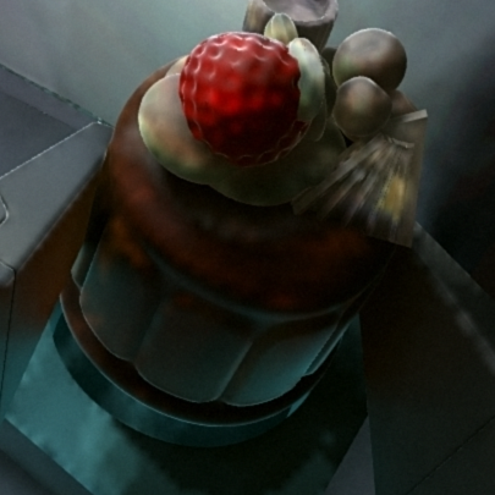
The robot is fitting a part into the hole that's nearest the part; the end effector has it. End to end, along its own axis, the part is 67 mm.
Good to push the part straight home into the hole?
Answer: No. Tilt the part's upper end 4 degrees to the left, pivoting on its lower end. Move the part 0.8 mm to the left. Then slide it straight in.

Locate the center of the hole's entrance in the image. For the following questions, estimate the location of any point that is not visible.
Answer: (195, 306)

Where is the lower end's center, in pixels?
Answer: (205, 287)

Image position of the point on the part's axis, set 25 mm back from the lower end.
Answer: (240, 221)

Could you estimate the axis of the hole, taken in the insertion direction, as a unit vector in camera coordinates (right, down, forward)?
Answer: [-0.17, 0.58, 0.80]

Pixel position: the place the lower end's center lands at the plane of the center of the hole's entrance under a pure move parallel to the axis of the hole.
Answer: (199, 305)
